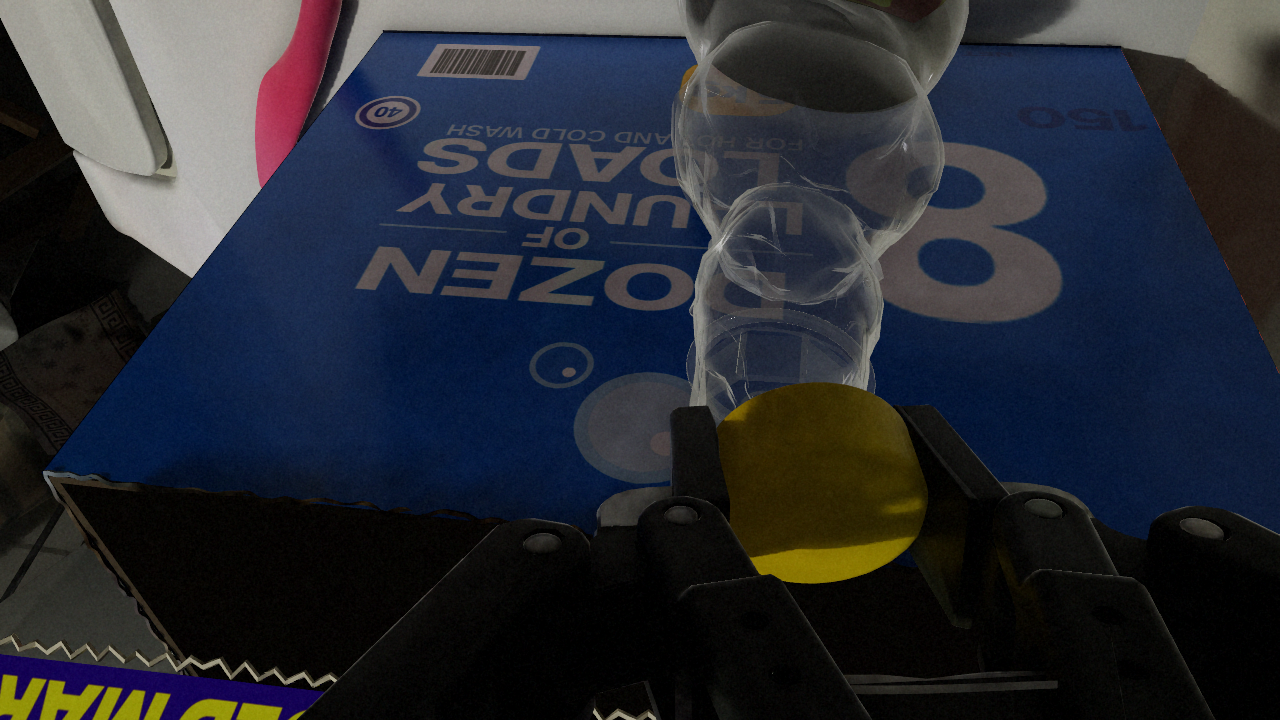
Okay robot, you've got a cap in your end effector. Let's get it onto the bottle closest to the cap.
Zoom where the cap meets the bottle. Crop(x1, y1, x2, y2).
crop(590, 280, 960, 650)
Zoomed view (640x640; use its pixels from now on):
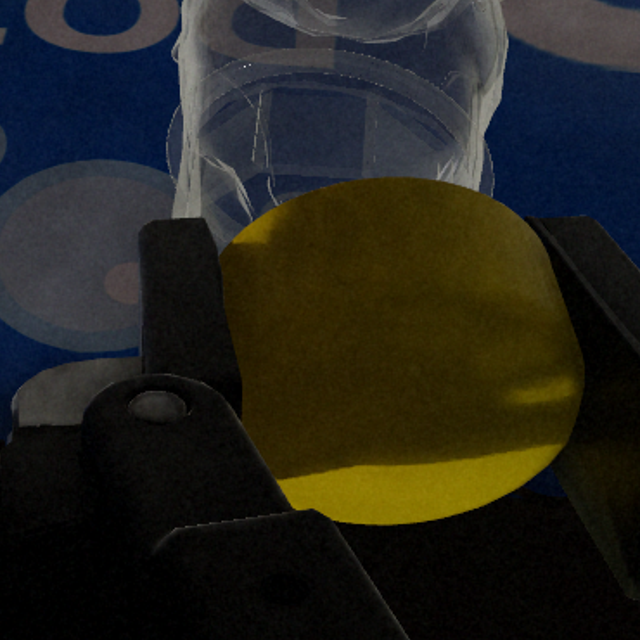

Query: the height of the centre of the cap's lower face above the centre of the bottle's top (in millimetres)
5.4 mm

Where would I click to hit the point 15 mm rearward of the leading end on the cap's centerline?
(401, 419)

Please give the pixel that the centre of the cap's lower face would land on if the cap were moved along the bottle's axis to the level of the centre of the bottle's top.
(377, 263)

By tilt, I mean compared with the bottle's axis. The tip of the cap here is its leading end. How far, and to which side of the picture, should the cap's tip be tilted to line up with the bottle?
11° to the right

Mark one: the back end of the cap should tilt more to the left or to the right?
left

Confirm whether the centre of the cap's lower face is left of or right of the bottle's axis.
Right

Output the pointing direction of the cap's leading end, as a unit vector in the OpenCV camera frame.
[-0.03, -0.65, 0.76]

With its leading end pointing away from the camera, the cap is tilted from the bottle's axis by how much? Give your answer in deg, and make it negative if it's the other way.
3

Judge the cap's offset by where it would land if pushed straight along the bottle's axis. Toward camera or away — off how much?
1.0 mm toward the camera.

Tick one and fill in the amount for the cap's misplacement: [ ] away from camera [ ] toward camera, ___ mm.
Toward camera, 1.0 mm

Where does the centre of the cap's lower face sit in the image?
(375, 302)

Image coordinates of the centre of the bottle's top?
(309, 264)

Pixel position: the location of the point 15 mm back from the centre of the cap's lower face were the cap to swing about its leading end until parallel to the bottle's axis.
(368, 423)
